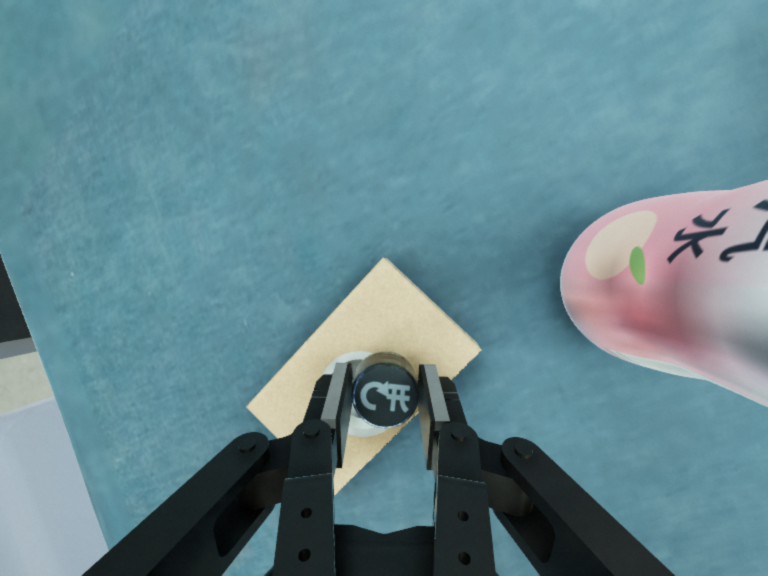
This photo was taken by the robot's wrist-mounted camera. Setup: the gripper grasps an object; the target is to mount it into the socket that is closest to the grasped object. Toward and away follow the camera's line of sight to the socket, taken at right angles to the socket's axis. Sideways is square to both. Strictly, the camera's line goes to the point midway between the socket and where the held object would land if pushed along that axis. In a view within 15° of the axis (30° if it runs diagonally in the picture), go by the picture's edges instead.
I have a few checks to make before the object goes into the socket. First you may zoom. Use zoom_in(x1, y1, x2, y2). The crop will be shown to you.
zoom_in(260, 270, 460, 470)
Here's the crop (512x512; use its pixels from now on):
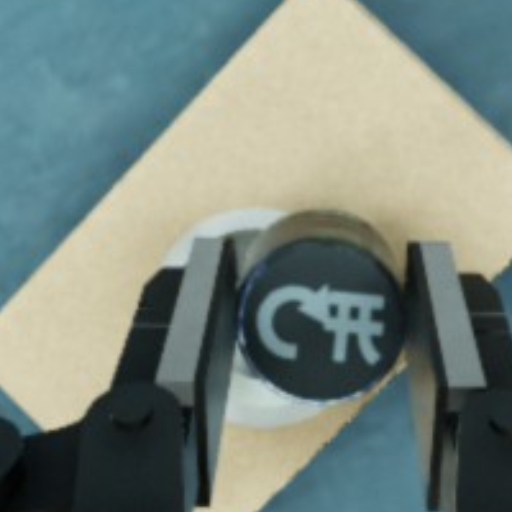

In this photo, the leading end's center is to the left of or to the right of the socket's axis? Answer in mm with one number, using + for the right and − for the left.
+8.5

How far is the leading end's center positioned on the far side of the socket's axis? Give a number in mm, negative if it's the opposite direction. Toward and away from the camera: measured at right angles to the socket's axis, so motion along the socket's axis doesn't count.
-12.2

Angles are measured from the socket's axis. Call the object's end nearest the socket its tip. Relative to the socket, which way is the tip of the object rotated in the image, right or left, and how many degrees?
Left, 6 degrees

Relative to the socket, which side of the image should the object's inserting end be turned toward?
Right

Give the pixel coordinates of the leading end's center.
[321, 286]

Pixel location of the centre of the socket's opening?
[258, 318]

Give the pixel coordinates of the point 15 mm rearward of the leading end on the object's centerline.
[320, 315]

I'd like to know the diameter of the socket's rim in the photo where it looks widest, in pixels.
183 px

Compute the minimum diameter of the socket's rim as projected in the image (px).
173 px

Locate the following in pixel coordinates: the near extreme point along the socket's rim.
[294, 237]

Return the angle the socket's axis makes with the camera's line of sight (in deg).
23 degrees

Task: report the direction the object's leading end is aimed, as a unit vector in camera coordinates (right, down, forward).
[0.02, -0.06, 1.00]

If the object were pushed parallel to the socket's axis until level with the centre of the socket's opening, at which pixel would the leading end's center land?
[323, 281]

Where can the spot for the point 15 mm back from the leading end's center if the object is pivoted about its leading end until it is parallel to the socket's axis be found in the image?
[311, 315]
